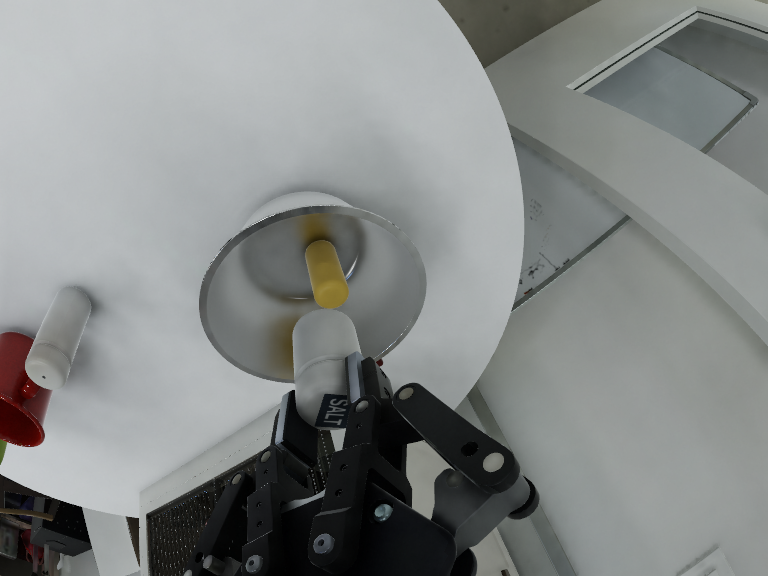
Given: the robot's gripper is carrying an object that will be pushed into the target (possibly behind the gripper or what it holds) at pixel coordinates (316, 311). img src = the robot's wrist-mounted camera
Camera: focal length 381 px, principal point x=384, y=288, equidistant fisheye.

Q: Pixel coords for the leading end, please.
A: x=323, y=332

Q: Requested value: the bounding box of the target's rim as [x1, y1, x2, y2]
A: [207, 213, 419, 379]

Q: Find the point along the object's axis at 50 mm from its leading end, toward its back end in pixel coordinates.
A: x=333, y=396

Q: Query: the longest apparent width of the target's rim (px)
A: 214 px

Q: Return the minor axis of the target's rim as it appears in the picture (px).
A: 163 px

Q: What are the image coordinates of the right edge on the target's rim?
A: x=419, y=287

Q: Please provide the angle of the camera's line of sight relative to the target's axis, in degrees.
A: 43°

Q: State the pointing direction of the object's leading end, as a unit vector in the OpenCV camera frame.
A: [-0.21, -0.53, 0.82]

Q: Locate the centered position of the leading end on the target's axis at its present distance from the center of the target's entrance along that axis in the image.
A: x=323, y=340

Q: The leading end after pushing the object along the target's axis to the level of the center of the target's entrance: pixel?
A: x=316, y=303

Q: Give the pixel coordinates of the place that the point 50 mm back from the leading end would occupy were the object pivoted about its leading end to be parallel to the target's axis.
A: x=341, y=401

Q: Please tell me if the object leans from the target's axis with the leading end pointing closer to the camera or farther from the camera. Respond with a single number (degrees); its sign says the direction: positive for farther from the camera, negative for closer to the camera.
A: 7

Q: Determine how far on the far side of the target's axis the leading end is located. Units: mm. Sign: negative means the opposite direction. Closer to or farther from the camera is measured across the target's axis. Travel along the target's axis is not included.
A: -7

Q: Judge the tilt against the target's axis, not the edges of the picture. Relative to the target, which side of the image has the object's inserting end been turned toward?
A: Right

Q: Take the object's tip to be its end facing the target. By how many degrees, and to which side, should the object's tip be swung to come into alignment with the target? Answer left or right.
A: 4 degrees, left
